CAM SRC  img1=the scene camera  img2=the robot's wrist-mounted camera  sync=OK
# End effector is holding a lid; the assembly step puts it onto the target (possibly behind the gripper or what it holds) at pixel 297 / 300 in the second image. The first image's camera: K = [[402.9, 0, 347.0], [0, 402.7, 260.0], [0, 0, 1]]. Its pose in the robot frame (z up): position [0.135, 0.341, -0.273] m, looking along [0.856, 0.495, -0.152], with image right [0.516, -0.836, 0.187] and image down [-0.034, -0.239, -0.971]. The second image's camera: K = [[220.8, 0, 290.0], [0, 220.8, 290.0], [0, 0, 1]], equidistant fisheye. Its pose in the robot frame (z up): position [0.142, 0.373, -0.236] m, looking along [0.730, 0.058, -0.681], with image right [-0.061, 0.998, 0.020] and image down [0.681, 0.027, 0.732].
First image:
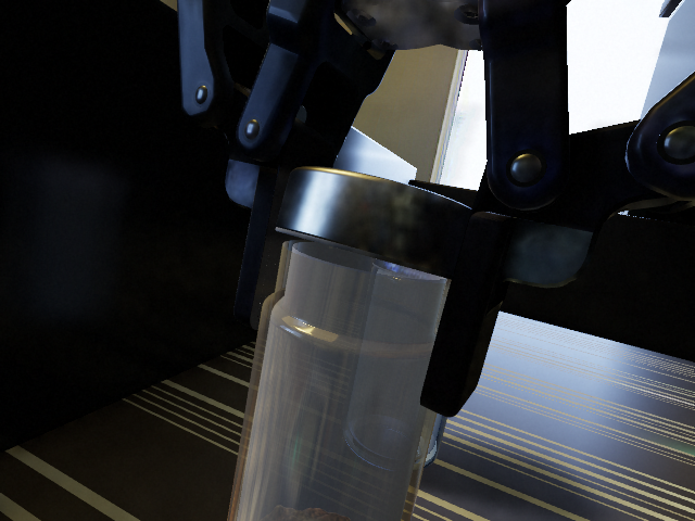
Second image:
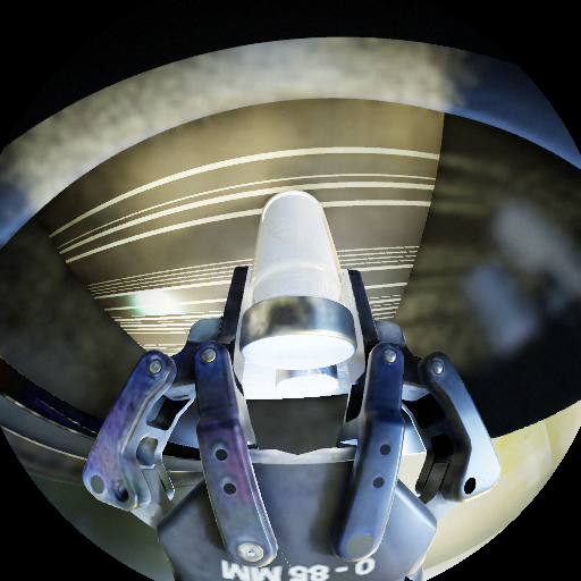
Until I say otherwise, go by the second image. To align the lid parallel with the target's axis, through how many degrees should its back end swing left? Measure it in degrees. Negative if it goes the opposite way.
-1

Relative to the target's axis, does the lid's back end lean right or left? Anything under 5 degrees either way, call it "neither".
neither

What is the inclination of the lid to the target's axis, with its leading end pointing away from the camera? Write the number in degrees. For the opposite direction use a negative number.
-9

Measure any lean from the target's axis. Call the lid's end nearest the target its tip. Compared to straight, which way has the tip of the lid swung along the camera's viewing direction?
Toward the camera
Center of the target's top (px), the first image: (359, 309)
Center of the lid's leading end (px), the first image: (372, 257)
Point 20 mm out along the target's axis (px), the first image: (377, 223)
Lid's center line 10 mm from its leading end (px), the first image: (384, 214)
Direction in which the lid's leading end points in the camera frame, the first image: [-0.27, 0.96, 0.02]
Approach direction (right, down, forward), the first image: [-0.19, 0.97, 0.15]
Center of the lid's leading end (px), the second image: (297, 323)
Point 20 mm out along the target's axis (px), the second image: (299, 340)
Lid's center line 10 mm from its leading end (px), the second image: (298, 347)
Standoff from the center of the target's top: 12.2 mm
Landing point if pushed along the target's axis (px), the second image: (296, 300)
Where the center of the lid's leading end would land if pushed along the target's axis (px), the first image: (361, 309)

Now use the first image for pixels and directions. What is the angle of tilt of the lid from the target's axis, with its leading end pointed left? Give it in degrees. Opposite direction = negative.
4
